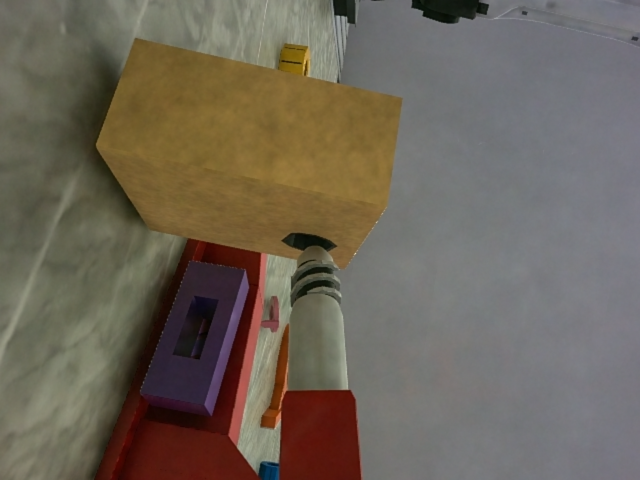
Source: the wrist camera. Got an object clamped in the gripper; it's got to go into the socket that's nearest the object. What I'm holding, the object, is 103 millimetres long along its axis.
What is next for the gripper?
Swing the object's tail end 8.2° left and 28.3° away from the camera, pivoting on its leading end. Move the object 2.3 mm left and 5.1 mm away from the camera. Then slide it straight in.
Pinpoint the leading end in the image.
[314, 252]
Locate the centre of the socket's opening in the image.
[308, 243]
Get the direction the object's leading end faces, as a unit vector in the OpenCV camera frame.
[-0.02, -0.69, 0.72]
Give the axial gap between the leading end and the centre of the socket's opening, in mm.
4.3 mm
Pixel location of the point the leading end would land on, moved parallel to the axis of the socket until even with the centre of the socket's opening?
[317, 239]
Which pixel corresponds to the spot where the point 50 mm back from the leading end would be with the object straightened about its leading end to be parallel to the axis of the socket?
[282, 426]
